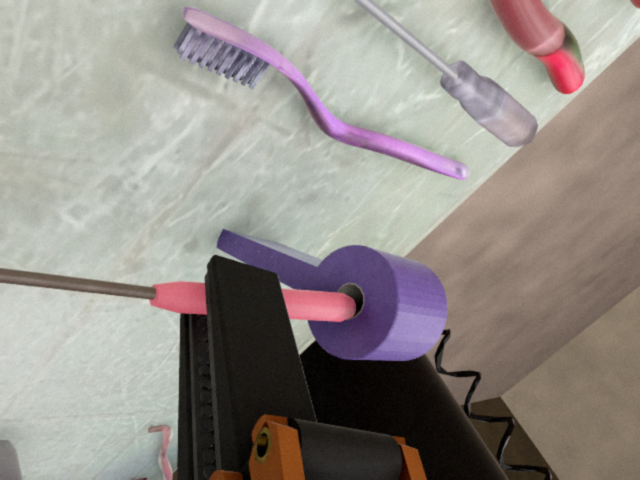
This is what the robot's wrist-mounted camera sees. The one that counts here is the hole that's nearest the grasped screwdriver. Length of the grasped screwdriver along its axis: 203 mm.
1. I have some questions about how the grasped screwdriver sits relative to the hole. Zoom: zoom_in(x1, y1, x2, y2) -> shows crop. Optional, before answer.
zoom_in(270, 240, 420, 390)
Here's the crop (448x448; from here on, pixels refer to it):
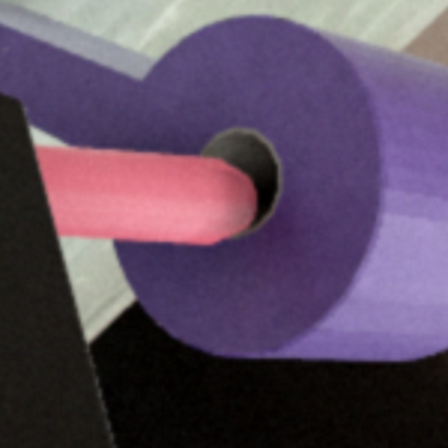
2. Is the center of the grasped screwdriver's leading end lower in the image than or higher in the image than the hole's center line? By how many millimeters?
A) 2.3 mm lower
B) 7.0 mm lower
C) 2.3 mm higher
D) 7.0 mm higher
A
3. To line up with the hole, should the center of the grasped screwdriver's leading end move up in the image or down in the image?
Up
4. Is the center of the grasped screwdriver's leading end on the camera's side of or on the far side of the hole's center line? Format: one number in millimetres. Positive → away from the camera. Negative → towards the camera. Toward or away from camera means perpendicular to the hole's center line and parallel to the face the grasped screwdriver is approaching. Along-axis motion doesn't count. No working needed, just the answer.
-2.6
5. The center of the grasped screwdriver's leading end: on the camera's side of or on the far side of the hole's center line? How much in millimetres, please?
Camera's side, 2.6 mm
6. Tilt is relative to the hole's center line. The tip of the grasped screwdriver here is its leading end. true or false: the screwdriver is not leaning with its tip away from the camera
true
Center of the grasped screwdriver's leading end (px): (236, 202)
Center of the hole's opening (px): (236, 182)
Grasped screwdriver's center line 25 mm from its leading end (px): (68, 188)
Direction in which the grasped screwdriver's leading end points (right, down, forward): [0.75, 0.14, 0.64]
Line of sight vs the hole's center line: 36°
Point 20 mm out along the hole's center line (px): (130, 166)
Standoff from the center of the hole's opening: 2.9 mm
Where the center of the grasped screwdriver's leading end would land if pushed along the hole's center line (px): (250, 204)
